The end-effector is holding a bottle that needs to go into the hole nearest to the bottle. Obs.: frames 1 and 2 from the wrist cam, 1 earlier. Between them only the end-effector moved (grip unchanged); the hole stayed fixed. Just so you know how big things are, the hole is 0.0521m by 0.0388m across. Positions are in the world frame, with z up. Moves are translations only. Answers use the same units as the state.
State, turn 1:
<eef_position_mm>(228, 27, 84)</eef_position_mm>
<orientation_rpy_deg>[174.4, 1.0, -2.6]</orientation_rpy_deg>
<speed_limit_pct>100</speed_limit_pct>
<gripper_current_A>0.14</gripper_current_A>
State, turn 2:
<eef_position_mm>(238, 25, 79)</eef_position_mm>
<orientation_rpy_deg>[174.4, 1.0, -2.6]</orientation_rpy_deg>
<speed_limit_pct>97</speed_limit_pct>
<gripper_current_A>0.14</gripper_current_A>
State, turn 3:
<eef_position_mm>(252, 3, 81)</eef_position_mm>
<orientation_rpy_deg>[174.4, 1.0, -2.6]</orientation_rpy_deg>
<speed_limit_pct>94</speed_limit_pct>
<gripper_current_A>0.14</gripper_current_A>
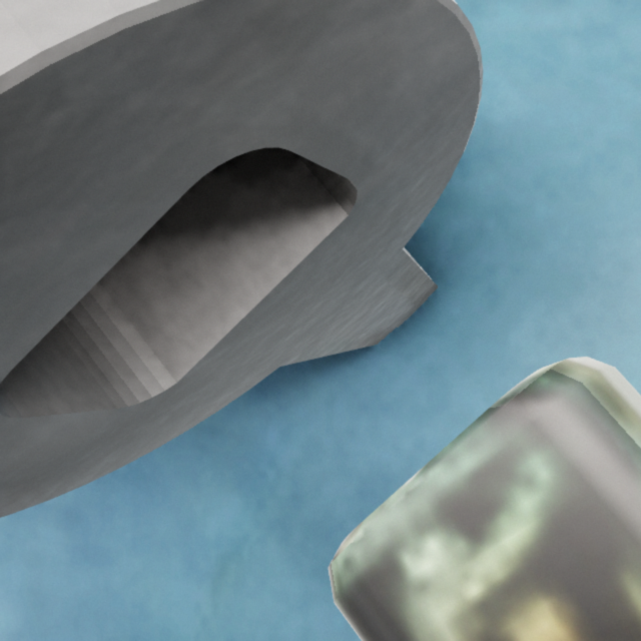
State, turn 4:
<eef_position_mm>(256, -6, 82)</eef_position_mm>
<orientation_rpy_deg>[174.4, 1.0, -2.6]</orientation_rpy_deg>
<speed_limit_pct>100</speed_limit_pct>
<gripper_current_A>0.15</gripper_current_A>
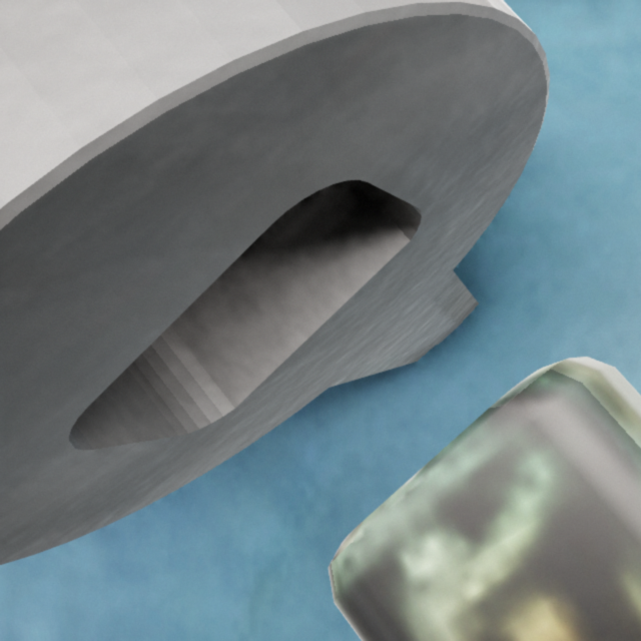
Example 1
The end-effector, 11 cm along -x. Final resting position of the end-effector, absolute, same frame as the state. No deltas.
(146, -6, 82)
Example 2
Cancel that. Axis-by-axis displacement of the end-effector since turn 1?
(28, -33, -2)
